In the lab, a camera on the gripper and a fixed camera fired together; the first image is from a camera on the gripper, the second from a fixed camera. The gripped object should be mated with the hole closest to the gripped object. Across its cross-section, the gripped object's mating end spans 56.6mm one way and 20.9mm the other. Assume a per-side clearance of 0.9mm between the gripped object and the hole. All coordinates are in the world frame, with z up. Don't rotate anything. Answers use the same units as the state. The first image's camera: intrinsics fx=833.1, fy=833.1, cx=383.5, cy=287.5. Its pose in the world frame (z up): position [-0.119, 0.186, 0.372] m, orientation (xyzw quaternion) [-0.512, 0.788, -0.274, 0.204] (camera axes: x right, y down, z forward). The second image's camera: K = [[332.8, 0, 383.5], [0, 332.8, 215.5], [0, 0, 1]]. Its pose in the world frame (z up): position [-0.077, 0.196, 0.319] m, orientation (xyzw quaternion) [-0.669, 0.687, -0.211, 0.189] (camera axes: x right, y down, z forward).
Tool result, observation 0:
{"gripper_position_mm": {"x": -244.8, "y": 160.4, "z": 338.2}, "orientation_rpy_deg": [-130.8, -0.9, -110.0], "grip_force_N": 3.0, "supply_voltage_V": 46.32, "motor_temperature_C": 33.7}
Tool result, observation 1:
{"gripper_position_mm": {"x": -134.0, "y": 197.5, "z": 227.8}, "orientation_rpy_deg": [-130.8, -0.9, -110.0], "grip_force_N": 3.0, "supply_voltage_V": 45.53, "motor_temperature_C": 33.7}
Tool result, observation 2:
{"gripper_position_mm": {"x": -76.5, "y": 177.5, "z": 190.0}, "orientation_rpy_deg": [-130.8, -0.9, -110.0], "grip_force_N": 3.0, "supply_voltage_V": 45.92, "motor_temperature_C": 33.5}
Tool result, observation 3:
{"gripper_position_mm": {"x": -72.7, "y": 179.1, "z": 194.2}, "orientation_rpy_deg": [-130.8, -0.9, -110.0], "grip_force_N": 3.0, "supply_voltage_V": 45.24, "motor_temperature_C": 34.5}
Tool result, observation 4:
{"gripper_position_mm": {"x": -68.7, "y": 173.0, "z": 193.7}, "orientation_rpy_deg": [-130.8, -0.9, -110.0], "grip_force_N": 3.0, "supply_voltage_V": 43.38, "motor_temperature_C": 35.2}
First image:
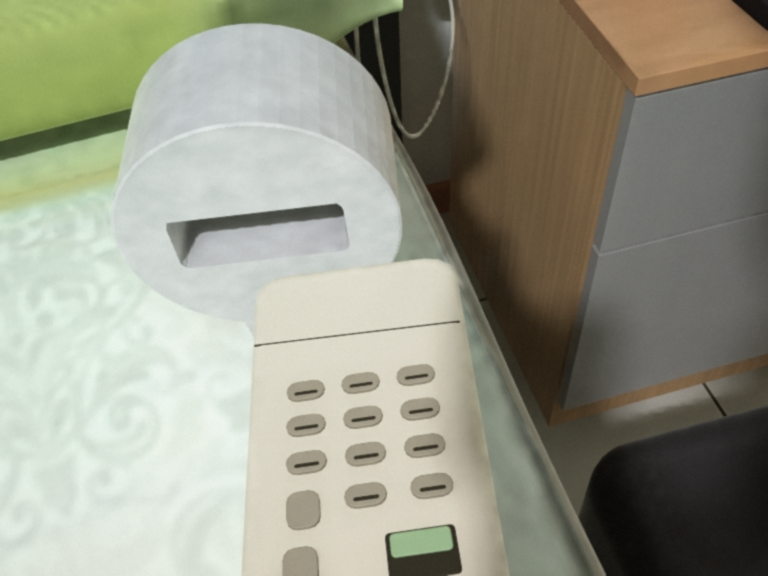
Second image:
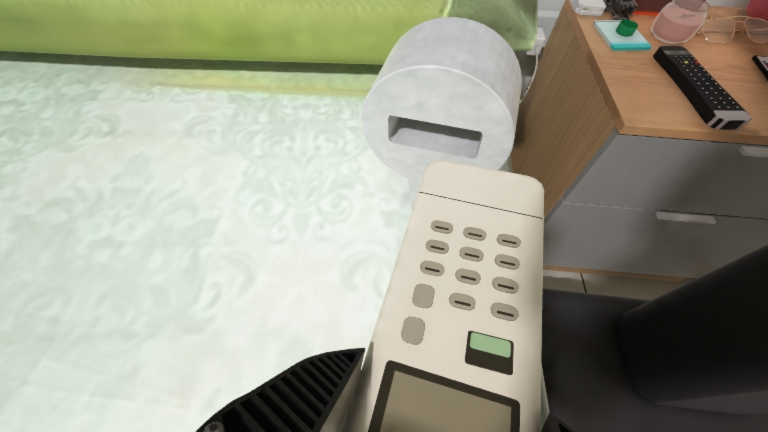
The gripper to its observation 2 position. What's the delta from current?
{"x": -7.8, "y": 4.5, "z": -3.7}
